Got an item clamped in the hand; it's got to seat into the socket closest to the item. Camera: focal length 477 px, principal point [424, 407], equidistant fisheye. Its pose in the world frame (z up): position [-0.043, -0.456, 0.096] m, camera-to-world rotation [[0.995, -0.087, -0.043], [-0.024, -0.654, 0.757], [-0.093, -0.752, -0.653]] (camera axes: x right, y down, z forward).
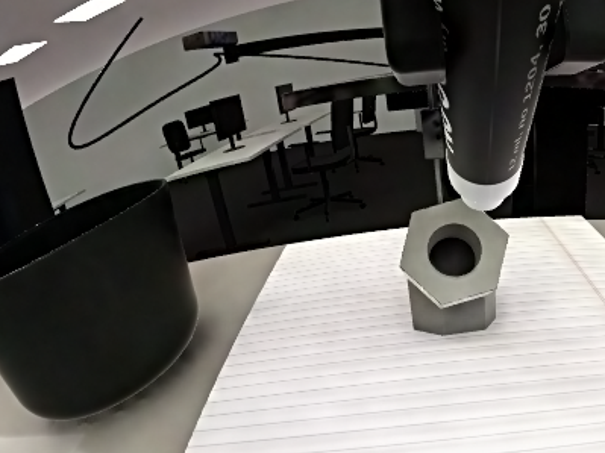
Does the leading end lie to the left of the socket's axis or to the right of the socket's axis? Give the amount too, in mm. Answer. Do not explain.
6.3 mm right
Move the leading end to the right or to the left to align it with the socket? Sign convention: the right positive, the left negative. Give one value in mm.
-6.3
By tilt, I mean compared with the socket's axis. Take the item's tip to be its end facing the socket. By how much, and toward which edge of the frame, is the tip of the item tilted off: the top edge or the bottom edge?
6° toward the bottom edge
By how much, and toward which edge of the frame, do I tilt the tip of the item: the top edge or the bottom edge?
6° toward the top edge
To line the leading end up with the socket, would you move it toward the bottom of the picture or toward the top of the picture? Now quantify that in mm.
11.3 mm down
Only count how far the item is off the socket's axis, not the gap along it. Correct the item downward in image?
Yes
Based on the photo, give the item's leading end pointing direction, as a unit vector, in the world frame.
[0.06, 0.80, -0.60]
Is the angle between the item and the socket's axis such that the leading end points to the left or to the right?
Right
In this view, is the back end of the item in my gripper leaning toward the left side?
Yes
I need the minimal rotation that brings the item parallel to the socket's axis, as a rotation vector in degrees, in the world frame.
[6, 2, 3]
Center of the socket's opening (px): [454, 249]
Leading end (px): [482, 190]
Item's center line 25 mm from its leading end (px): [485, 148]
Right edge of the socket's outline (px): [481, 250]
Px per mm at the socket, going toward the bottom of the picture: 2.9
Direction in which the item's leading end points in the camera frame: [0.09, -0.08, 0.99]
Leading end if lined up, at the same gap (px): [459, 230]
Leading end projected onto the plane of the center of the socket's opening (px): [473, 217]
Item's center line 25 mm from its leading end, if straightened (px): [493, 159]
